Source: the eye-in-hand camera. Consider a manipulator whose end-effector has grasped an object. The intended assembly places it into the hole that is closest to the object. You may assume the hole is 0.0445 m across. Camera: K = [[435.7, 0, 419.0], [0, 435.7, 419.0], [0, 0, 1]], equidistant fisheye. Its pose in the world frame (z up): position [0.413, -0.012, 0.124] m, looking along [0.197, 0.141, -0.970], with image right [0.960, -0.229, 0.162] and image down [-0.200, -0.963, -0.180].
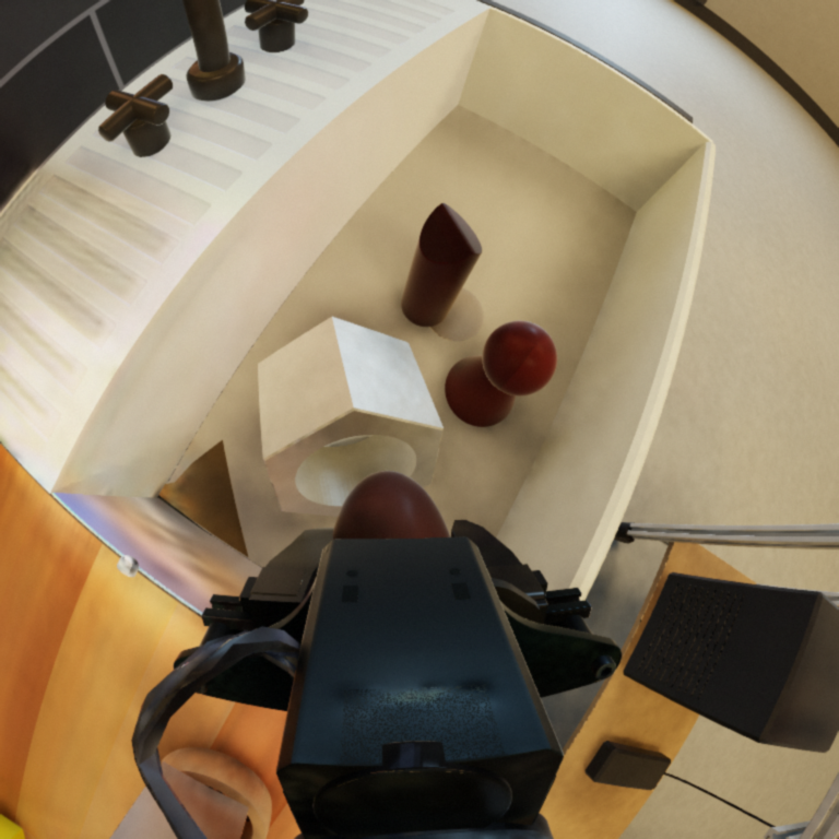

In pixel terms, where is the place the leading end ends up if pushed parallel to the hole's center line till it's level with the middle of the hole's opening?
[379, 457]
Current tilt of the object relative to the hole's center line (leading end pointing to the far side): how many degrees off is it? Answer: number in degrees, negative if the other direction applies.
-9
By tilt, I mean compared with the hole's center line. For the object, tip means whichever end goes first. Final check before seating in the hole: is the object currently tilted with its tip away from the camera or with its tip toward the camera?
It is tilted with its tip 9° toward the camera.
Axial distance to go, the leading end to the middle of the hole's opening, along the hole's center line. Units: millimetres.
7 mm
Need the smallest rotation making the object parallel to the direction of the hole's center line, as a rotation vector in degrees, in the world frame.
[-10, 5, 8]
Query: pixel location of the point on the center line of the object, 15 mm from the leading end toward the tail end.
[388, 515]
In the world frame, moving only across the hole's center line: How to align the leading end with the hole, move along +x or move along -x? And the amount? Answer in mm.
9 mm -x
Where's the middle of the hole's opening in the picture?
[356, 474]
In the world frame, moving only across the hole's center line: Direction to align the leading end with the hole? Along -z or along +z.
-z
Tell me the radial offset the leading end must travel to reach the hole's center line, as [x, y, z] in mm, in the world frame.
[-8.8, -3.8, -6.6]
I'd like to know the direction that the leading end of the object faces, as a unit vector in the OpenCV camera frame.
[-0.11, -0.87, 0.48]
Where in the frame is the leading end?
[384, 473]
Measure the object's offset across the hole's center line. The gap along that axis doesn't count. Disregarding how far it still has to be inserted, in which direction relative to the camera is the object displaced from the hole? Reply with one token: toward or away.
toward
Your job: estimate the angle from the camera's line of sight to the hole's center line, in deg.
58
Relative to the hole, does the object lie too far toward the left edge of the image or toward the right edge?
It lies too far toward the right edge.
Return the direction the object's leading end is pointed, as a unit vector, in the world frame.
[0.16, 0.93, -0.33]
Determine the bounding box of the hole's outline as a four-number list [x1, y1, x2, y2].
[295, 434, 416, 506]
